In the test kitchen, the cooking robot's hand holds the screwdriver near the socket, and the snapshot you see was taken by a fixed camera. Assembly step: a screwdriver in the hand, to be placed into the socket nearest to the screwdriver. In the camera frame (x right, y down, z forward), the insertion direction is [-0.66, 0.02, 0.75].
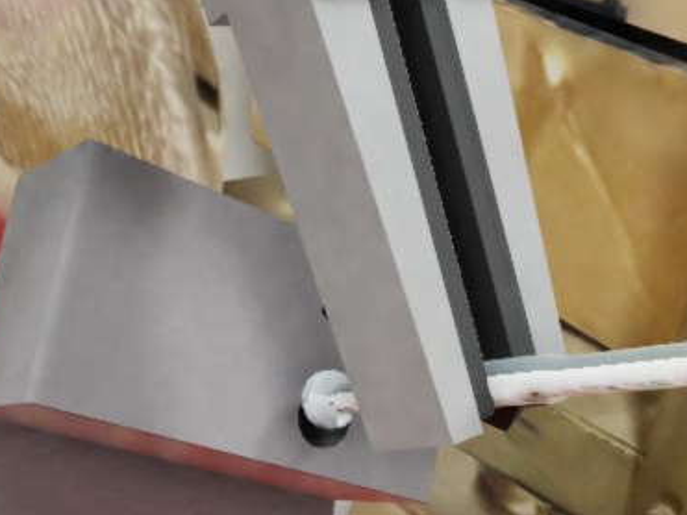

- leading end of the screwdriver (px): (324, 400)
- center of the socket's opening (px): (324, 418)
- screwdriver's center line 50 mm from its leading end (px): (638, 371)
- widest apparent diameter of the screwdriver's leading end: 57 px
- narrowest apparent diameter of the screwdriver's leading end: 48 px
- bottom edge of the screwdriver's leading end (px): (326, 429)
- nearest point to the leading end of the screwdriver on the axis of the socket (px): (336, 417)
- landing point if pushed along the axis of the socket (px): (312, 401)
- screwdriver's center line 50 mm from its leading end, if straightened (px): (633, 377)
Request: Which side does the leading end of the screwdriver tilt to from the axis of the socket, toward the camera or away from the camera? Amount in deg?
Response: toward, 1 degree
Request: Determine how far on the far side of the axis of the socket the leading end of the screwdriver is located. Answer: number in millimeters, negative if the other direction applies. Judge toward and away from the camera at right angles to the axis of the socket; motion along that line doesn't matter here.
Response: -1.5
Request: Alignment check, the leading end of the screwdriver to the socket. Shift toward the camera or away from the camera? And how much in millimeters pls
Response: away, 1.5 mm
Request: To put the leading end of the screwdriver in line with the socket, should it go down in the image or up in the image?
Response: down
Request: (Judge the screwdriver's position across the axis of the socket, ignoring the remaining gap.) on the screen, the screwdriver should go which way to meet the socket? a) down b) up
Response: a
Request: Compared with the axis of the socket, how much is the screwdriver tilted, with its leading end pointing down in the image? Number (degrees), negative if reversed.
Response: 1
